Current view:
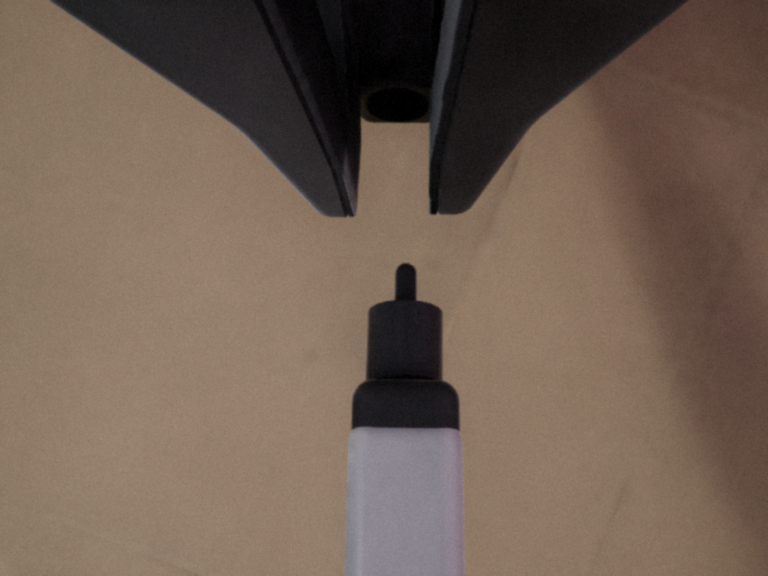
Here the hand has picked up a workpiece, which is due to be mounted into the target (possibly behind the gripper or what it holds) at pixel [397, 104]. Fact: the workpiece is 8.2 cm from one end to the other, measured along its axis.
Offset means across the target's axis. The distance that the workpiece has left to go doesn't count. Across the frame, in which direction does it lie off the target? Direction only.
right

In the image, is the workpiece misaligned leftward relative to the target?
No

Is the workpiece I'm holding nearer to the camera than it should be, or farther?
It's nearer than it should be.

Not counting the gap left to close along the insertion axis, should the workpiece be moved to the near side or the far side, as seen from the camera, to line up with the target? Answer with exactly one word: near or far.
far

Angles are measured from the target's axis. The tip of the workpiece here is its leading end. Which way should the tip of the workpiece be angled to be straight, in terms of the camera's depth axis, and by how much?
Toward the camera, 10°
